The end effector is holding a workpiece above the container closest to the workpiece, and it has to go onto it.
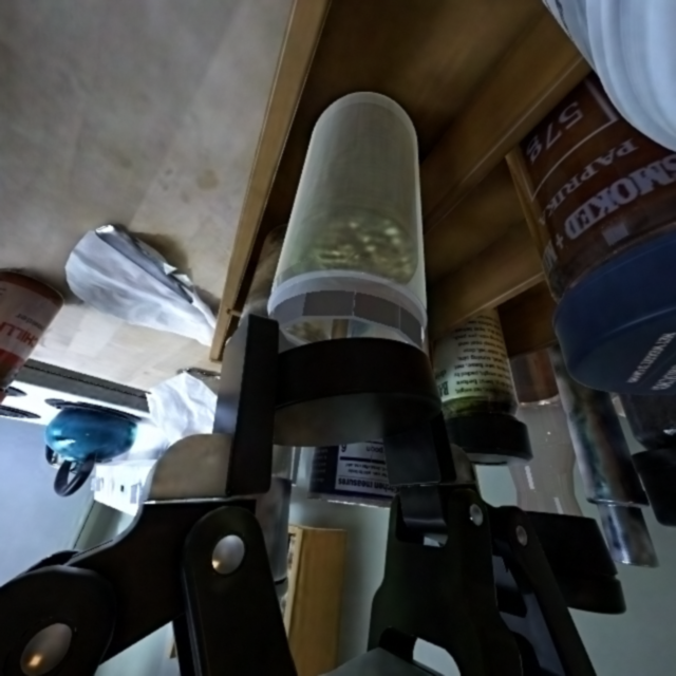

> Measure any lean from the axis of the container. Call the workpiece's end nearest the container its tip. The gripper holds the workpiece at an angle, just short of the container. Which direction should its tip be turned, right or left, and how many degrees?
Right, 12 degrees

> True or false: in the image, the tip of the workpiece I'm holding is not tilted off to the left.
False

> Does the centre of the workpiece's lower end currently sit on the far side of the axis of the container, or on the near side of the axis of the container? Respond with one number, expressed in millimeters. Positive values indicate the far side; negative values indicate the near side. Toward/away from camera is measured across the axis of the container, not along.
4

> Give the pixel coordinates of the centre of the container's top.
[342, 357]

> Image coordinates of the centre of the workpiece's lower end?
[340, 382]

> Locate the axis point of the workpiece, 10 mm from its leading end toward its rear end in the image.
[344, 416]

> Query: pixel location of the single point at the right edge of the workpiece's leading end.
[426, 374]

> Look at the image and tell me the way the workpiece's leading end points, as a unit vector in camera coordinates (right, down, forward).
[-0.11, -0.85, 0.51]

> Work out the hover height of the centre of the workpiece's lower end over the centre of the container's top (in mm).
6

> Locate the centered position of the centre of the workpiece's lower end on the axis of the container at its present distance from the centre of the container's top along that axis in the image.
[340, 377]

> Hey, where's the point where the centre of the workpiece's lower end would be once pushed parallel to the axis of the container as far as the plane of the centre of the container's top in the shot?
[342, 363]

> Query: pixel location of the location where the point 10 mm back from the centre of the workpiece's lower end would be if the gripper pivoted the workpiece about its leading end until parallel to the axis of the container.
[336, 417]

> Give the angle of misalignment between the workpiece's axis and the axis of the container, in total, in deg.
12

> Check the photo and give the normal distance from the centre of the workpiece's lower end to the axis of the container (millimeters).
4
